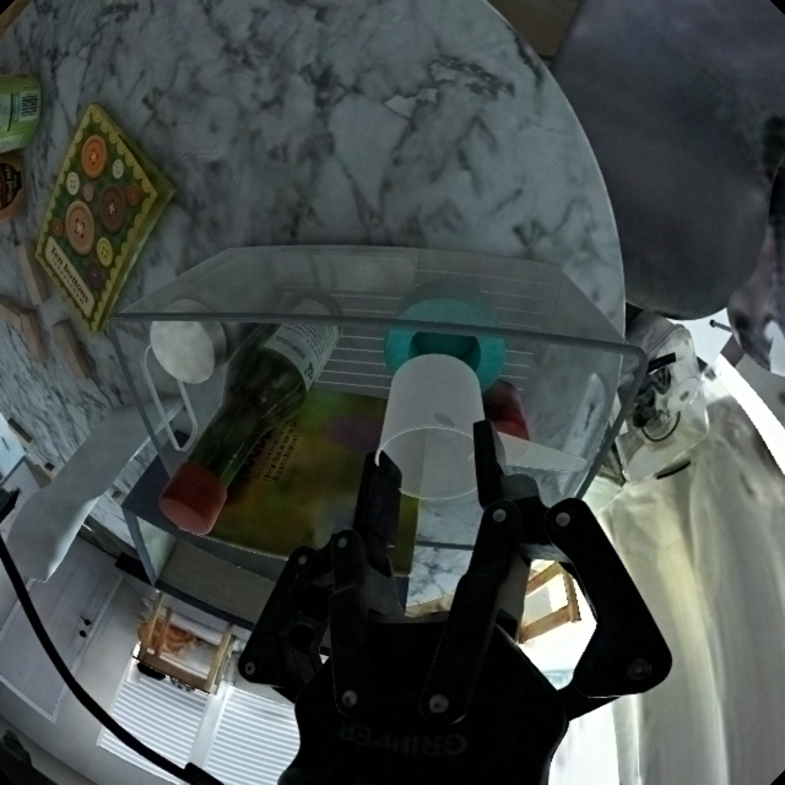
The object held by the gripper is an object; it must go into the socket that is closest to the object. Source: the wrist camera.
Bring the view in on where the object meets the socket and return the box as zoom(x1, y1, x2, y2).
zoom(210, 220, 540, 550)
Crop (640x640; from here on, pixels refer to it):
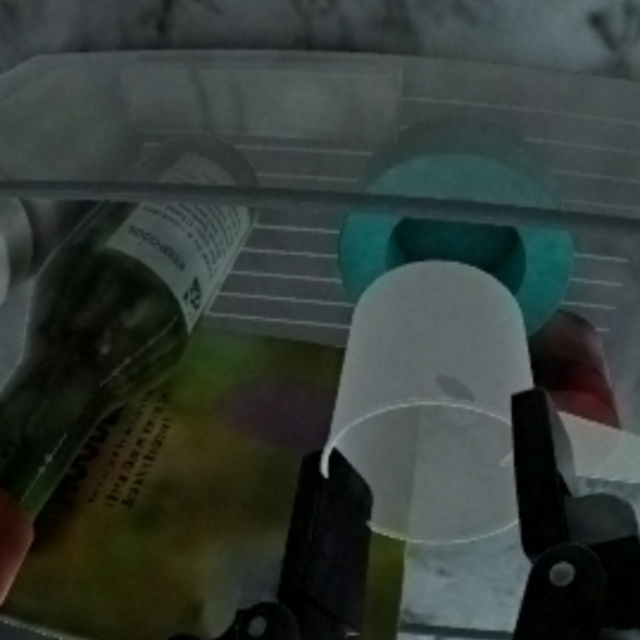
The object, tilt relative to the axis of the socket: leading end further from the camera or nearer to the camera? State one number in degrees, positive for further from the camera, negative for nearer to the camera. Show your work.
If it were straight, the object would be seen about 35° from end-on
It's seen about 40° from end-on
Its rear end leans 40 - 35 = 5° further from the camera, so its leading end points nearer to the camera
Answer: -5
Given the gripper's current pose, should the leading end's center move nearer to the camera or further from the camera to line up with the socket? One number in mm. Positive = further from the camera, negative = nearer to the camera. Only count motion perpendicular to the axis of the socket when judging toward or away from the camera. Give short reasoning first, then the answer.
Leading end at [438, 330], socket at [455, 263]
Gap along the axis ≈ 57.6 mm
Pushed straight in, it lands at [445, 226]
Its miss has a component of 35.8 px nearer to the camera
Scale that way ≈ 2.69 px/mm
Offset = 35.8 / 2.69 = 13.3 mm
Answer: 13.3
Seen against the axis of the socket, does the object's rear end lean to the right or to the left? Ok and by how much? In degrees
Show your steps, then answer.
Leading end at [438, 330]
30 mm back along its center line: [435, 415]
If it were straight, that would be at [431, 407]
The difference has a component of 4.0 px to the right
At about 4.47 px/mm, that's 4.0 / 4.47 = 0.9 mm
Its rear end leans asin(0.9 / 30) = 2° that way, so its leading end points to the left
Answer: Right, 2°
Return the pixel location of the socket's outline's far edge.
[451, 322]
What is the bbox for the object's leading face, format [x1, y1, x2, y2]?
[352, 258, 523, 391]
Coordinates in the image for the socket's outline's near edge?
[458, 198]
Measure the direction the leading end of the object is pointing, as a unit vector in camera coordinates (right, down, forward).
[0.11, -0.64, 0.76]
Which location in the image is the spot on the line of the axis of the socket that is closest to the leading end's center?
[449, 371]
